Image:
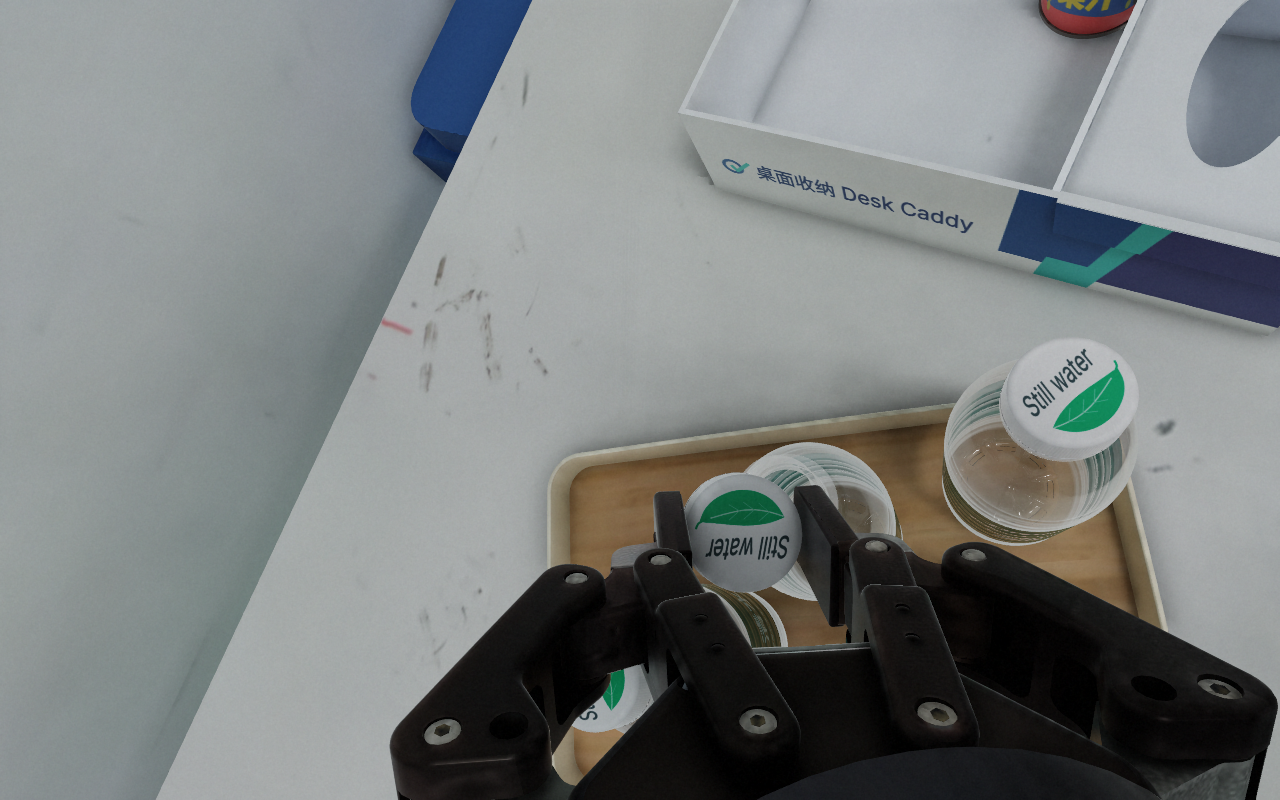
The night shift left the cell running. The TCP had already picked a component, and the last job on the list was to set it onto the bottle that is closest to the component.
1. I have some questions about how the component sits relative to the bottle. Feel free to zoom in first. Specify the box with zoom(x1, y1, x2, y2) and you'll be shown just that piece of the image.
zoom(610, 410, 890, 690)
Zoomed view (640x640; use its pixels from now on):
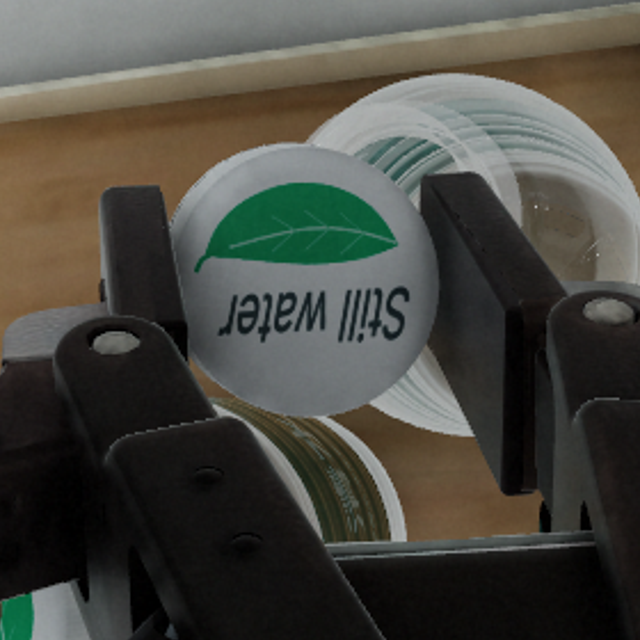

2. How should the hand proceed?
Tilt the component's tail end 21.0° left and 8.5° up in the image, pivoting on its leading end. Shift the component 9.9 mm right and 10.5 mm up in the image. Then guide it straight on.
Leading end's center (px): (289, 273)
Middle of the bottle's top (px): (380, 197)
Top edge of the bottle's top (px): (375, 101)
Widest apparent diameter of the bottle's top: 195 px
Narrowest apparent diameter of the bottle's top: 191 px
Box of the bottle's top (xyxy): [285, 102, 478, 296]
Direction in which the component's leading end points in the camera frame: [0.00, 0.12, 0.99]
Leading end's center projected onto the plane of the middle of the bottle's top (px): (309, 280)
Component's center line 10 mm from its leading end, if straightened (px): (269, 266)
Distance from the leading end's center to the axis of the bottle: 14.4 mm
